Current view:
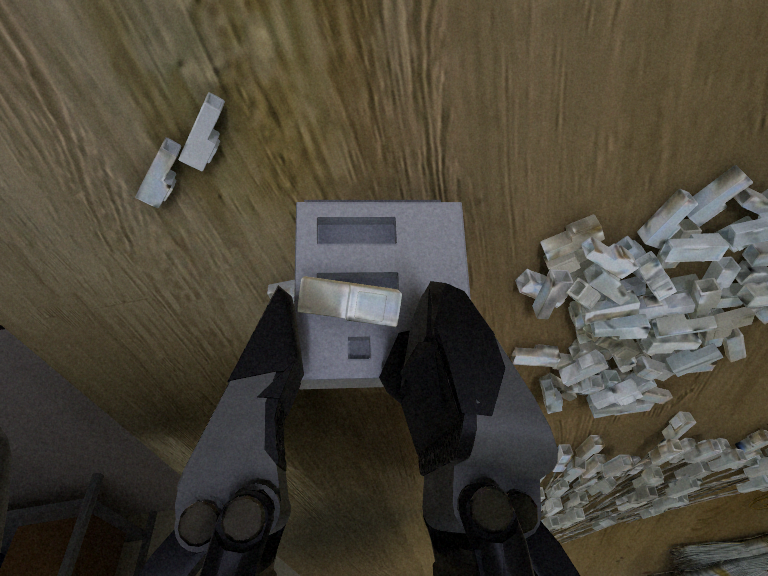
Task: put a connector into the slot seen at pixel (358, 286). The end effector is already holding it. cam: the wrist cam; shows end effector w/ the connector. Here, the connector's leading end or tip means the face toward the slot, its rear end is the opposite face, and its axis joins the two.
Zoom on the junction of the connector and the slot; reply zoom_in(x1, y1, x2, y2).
zoom_in(270, 230, 450, 410)
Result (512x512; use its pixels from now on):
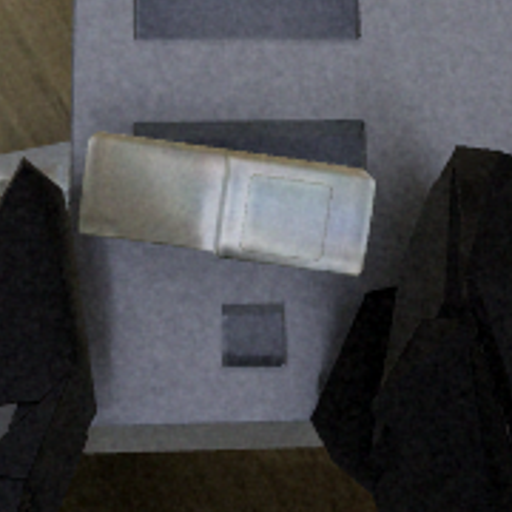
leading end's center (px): (224, 196)
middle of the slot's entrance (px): (250, 161)
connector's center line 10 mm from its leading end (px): (226, 209)
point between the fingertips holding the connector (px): (220, 182)
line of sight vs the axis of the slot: 18°
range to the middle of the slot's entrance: 16.3 cm
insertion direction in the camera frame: [-0.07, 0.30, 0.95]
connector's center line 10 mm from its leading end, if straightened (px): (225, 164)
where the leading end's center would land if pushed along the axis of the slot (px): (223, 260)
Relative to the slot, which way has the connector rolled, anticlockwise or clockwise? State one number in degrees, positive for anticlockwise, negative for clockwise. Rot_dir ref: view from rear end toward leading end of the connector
-9
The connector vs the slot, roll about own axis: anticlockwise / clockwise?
clockwise
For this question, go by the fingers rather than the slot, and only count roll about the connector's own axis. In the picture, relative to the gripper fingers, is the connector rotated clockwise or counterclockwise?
It's rotated clockwise.
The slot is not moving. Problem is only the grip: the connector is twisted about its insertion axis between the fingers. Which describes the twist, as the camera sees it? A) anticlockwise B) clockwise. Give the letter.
B
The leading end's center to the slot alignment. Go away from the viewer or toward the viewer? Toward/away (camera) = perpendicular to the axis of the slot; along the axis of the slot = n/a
away
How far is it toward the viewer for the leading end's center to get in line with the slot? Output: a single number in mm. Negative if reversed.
-11.7
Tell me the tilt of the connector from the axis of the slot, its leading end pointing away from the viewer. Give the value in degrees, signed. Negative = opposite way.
23
